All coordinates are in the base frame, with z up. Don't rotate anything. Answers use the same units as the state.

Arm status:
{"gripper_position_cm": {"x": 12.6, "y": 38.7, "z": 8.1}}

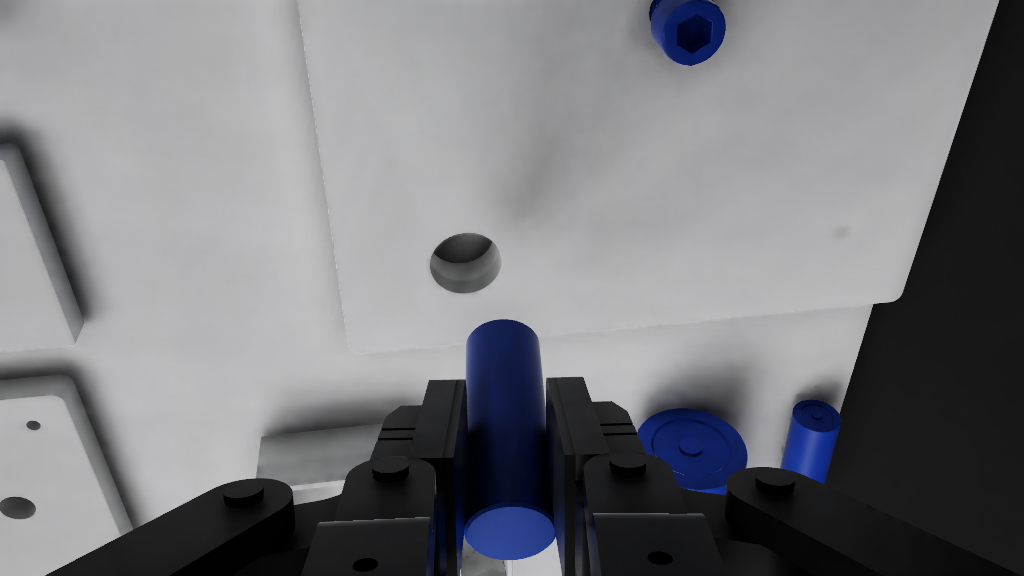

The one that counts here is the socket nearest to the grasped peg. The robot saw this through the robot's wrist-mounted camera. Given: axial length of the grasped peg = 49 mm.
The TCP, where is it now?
{"x": 12.6, "y": 38.7, "z": 8.1}

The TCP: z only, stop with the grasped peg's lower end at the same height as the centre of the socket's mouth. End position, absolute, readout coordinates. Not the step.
{"x": 12.6, "y": 38.7, "z": 5.5}

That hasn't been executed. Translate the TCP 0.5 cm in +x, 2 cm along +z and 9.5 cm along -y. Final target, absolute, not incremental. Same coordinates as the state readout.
{"x": 13.1, "y": 29.2, "z": 10.1}
